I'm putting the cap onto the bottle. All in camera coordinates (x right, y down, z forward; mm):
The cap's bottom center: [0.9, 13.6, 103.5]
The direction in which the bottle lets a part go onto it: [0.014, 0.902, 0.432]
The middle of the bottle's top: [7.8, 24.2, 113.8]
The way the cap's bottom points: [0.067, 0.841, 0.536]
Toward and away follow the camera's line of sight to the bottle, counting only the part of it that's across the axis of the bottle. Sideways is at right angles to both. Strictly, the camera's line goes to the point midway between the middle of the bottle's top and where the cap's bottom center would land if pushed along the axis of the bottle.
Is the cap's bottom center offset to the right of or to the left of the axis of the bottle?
Left
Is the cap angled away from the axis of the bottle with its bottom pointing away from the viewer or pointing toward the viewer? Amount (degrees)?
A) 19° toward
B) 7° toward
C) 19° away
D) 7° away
D
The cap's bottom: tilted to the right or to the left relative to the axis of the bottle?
Right
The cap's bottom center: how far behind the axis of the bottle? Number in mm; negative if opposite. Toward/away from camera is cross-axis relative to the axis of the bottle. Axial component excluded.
-5.1
